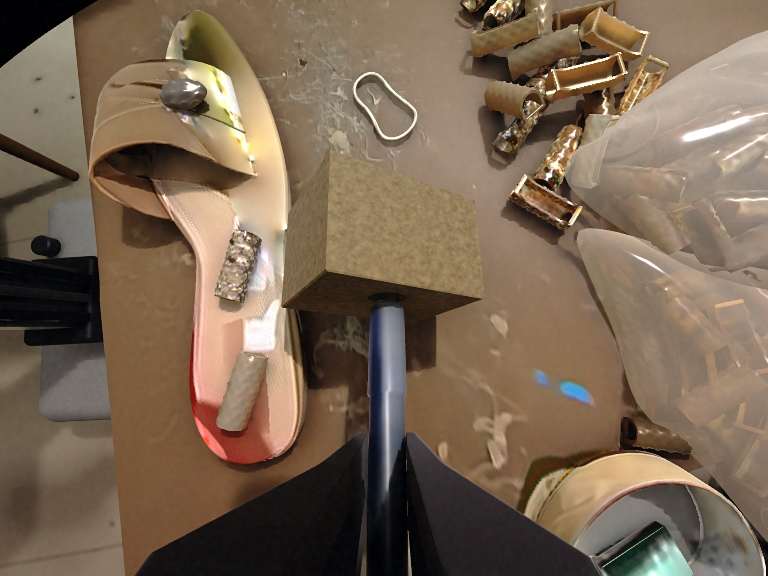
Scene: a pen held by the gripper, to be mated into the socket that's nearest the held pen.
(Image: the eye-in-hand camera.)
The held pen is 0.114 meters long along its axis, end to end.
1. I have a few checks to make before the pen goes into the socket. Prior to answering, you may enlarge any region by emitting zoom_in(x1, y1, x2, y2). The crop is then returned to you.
zoom_in(290, 230, 470, 410)
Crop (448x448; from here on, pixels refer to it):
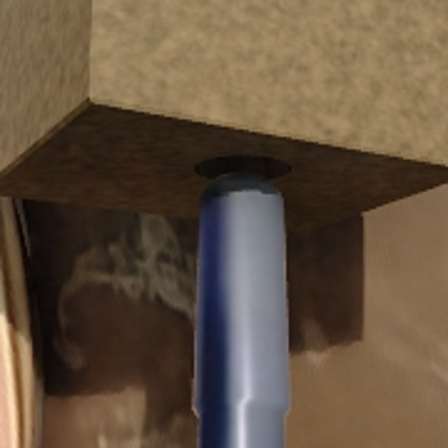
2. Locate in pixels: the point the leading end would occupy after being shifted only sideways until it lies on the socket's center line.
[242, 180]
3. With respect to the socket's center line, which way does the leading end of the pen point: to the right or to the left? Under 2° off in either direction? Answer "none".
none
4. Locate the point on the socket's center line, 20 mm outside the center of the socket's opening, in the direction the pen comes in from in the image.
[245, 301]
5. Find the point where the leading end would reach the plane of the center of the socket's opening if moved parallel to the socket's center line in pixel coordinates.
[241, 176]
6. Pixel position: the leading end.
[241, 187]
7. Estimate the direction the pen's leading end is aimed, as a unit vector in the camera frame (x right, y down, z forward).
[0.00, -0.85, 0.52]
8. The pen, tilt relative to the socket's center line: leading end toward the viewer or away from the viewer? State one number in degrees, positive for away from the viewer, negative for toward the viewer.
+13
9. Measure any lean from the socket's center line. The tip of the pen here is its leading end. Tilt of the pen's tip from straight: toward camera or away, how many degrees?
Away, 13°
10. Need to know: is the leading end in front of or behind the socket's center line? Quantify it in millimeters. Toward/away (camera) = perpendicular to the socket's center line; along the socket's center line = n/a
3.7 mm behind
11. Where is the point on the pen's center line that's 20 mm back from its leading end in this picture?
[241, 309]
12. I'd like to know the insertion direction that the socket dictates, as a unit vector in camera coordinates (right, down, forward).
[-0.01, -0.95, 0.31]
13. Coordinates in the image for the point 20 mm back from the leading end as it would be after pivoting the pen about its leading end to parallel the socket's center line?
[244, 316]
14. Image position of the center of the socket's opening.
[242, 169]
